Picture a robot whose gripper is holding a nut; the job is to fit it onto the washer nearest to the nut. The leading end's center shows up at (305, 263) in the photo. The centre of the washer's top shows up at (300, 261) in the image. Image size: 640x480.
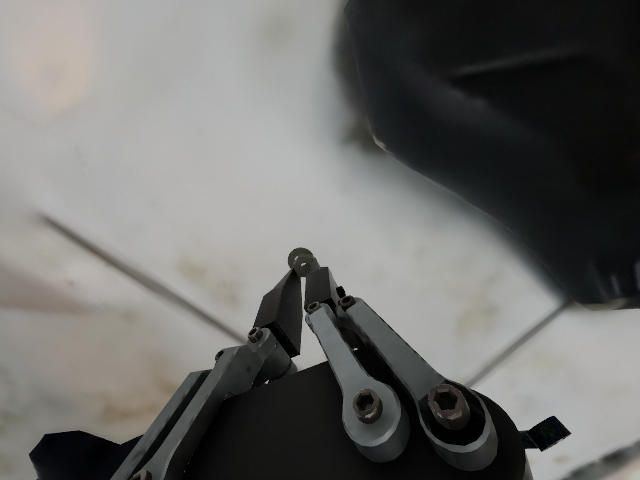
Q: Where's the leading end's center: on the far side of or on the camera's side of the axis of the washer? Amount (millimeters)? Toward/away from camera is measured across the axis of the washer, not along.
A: 0.1 mm to the far side
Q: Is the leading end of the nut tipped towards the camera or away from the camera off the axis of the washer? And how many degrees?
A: 5.6° towards
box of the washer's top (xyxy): [287, 248, 314, 273]
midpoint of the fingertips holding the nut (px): (306, 265)
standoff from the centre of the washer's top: 3.0 mm
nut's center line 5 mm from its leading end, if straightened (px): (305, 266)
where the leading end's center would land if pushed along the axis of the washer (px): (305, 261)
